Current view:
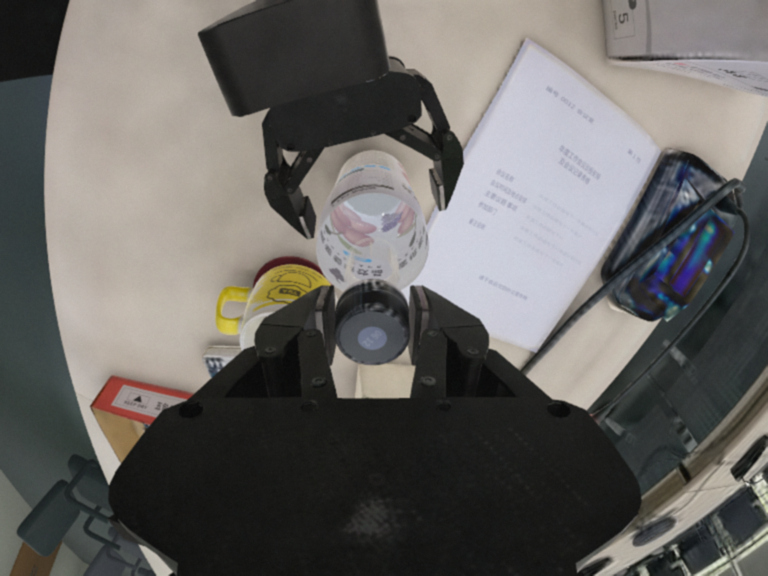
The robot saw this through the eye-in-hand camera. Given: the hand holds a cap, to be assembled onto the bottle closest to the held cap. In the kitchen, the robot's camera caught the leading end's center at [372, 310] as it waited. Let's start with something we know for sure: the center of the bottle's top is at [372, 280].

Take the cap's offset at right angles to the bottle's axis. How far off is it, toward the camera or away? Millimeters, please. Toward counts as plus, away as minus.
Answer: -5.1 mm
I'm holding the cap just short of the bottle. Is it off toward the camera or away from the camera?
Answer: It's off away from the camera.
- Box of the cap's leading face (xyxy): [336, 278, 408, 339]
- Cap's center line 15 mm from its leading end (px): [372, 330]
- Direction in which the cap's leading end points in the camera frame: [-0.03, -0.49, 0.87]
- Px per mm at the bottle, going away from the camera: 1.8
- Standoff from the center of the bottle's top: 17.5 mm
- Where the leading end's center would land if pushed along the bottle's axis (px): [371, 290]
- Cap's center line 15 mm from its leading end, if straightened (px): [372, 330]
